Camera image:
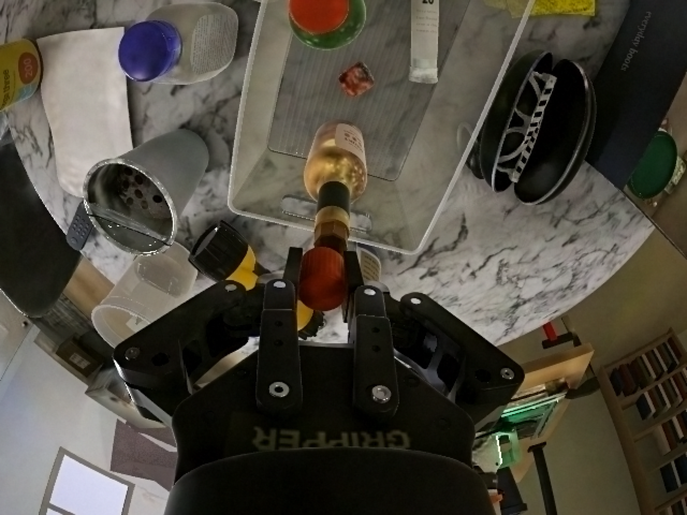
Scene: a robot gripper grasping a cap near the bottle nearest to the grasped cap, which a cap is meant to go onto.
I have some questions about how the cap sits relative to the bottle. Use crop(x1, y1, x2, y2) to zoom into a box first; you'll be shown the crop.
crop(250, 200, 370, 320)
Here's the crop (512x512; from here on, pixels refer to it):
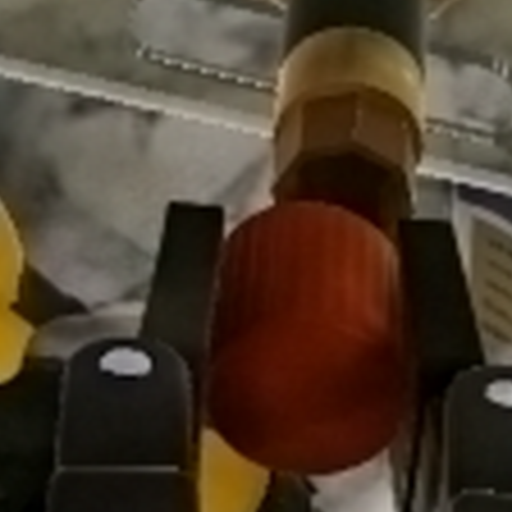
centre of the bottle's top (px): [343, 200]
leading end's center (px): [309, 283]
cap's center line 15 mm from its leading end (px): [306, 357]
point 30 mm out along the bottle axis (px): [333, 363]
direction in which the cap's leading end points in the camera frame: [-0.03, -0.52, 0.85]
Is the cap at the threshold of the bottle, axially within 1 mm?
no
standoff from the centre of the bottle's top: 16.3 mm
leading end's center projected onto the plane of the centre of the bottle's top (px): [316, 201]
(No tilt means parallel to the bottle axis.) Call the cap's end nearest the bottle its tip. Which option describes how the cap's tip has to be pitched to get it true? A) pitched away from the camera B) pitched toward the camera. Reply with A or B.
B
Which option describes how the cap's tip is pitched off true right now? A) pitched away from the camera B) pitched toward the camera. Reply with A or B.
A
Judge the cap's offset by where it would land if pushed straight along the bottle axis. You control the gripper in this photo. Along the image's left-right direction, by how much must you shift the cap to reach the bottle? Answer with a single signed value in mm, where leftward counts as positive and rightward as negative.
-3.5 mm
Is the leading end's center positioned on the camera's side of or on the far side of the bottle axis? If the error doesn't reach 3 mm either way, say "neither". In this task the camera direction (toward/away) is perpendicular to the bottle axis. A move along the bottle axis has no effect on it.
neither
